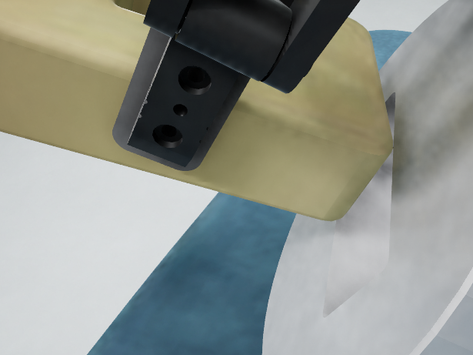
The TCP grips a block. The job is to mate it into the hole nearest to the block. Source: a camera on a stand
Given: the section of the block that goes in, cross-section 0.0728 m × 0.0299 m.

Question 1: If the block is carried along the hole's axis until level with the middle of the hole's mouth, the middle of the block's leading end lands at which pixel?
(377, 128)
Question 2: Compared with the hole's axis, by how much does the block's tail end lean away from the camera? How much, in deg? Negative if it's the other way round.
-4
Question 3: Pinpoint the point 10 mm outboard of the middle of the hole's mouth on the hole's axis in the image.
(333, 179)
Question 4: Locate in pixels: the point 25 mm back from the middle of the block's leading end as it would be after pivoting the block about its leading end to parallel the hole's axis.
(294, 83)
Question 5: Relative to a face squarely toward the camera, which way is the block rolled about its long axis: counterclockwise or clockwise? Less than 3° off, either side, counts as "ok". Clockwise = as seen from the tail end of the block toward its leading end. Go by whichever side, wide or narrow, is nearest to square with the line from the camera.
Clockwise
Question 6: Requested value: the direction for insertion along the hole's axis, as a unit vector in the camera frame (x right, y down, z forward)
[0.88, 0.42, 0.23]
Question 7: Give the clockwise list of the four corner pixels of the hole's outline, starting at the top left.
(395, 89), (388, 266), (321, 320), (346, 150)
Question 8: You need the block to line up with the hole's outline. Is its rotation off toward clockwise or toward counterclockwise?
It's off toward counterclockwise.
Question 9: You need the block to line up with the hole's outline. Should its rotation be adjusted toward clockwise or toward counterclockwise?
It should be adjusted toward clockwise.
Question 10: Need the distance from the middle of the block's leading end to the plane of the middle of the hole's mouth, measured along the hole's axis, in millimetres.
6.0
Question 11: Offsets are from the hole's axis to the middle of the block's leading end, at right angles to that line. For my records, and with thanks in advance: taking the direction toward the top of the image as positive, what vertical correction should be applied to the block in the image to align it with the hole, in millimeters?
-19.8 mm
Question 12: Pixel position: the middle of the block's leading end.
(361, 120)
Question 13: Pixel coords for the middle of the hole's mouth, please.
(362, 194)
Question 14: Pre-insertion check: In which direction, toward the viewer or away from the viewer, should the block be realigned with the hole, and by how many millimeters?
Toward the viewer, 17.8 mm
